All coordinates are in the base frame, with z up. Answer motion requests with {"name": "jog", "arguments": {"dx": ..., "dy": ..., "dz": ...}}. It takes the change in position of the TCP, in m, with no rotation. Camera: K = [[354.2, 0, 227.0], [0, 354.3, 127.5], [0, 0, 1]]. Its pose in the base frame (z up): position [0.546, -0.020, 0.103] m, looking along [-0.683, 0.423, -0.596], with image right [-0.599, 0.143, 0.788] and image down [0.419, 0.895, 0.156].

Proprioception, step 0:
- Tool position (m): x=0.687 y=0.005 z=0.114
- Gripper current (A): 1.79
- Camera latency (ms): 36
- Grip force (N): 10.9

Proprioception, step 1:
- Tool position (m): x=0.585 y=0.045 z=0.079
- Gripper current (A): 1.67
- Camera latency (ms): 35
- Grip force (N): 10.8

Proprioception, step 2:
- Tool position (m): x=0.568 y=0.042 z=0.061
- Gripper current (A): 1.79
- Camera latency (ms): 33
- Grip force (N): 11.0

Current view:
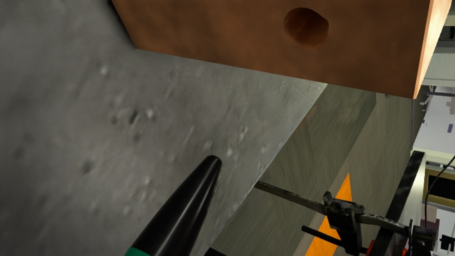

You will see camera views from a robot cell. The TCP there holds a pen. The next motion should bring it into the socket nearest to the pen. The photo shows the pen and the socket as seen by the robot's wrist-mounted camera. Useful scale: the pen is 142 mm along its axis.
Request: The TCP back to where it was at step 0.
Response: {"name": "jog", "arguments": {"dx": 0.119, "dy": -0.037, "dz": 0.053}}
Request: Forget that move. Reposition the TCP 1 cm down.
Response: {"name": "jog", "arguments": {"dx": 0.000, "dy": 0.000, "dz": -0.010}}
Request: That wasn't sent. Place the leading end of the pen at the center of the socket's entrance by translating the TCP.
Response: {"name": "jog", "arguments": {"dx": -0.030, "dy": -0.019, "dz": 0.006}}
